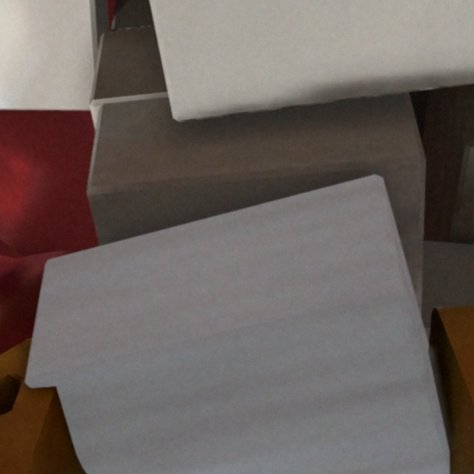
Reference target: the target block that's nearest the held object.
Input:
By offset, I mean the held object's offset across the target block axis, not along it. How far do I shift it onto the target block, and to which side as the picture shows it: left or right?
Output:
2.2 mm to the right
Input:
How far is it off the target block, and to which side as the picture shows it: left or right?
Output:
2.2 mm to the left
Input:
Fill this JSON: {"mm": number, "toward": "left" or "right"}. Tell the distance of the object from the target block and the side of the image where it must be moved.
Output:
{"mm": 2.2, "toward": "right"}
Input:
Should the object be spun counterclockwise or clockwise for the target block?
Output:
Clockwise
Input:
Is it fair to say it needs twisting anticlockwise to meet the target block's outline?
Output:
No
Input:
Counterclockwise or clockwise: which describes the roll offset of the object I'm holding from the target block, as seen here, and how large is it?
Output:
Counterclockwise, 12°.
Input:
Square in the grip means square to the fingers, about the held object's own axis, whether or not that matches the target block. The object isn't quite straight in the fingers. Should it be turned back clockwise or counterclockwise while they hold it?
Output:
It should be turned back clockwise, 12 degrees.
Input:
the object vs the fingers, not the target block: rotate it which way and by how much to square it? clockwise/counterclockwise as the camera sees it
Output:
clockwise, 12°
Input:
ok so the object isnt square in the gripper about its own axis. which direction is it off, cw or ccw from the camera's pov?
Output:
ccw
